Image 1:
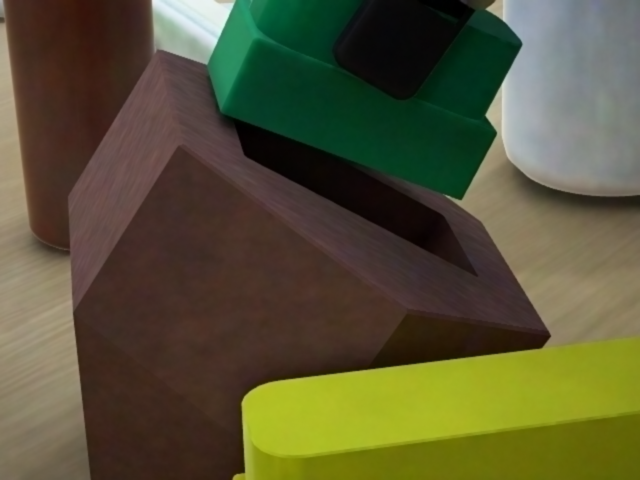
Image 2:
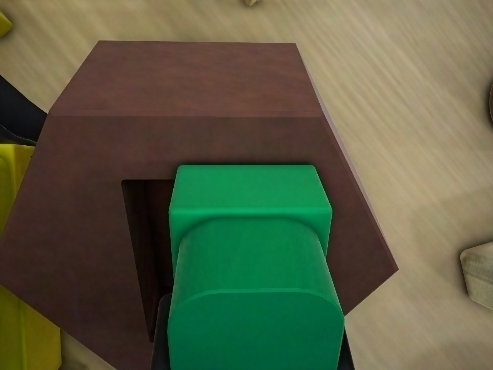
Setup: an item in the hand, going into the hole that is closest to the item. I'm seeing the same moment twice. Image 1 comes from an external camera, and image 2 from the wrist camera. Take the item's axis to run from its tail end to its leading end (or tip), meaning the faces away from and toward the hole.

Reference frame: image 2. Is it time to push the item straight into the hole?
No. Swing the item's tail end 7.9° to the far side, pivoting on its leading end. Move the item 13 mm left and 7 mm to the far side. Then guide it straight in.
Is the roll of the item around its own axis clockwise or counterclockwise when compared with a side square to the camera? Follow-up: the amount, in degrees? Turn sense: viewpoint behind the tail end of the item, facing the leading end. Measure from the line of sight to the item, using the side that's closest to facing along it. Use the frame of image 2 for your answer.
Clockwise, 3.8°
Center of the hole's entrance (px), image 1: (352, 188)
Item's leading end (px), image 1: (333, 132)
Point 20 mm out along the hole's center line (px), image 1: (399, 119)
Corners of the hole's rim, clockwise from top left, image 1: (226, 99), (443, 215), (479, 278), (244, 156)
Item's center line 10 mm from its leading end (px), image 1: (351, 95)
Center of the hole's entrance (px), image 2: (197, 273)
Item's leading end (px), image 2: (244, 274)
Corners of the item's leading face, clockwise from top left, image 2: (177, 165), (315, 165), (294, 356), (189, 358)
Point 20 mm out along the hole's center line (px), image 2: (193, 336)
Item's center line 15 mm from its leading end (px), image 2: (246, 317)
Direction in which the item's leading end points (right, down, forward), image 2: [-0.04, -0.48, 0.88]
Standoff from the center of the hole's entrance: 6 mm
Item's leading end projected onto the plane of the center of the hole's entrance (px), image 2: (243, 256)
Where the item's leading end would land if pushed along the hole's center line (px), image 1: (319, 153)
